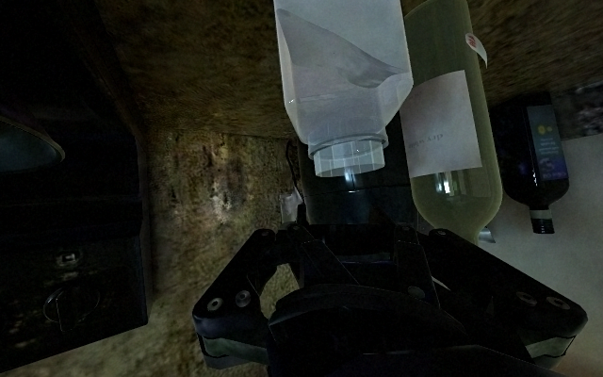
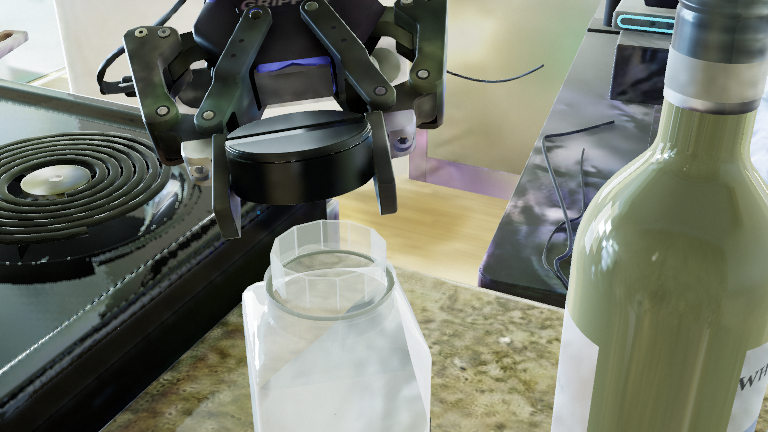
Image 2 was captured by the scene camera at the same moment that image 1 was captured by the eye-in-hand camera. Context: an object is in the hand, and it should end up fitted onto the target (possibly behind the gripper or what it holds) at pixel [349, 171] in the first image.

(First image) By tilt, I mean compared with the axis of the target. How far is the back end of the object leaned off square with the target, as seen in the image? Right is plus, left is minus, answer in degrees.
-4°
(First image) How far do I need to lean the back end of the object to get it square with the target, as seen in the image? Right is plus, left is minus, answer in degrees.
4°
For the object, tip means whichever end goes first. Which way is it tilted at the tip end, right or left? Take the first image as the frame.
right
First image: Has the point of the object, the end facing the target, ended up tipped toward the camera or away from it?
Away from it
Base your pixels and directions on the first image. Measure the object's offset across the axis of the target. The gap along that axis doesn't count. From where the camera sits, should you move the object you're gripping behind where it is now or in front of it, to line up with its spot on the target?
In front
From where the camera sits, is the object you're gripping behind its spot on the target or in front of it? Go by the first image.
Behind
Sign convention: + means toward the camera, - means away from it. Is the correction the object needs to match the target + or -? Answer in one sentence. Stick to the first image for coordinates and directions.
The correction is +.
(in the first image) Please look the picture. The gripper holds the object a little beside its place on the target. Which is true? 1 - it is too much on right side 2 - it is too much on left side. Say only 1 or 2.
2
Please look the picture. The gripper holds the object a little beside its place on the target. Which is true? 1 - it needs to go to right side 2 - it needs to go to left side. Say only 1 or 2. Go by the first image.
1
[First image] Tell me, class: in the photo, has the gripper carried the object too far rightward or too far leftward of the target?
It has carried it too far leftward.
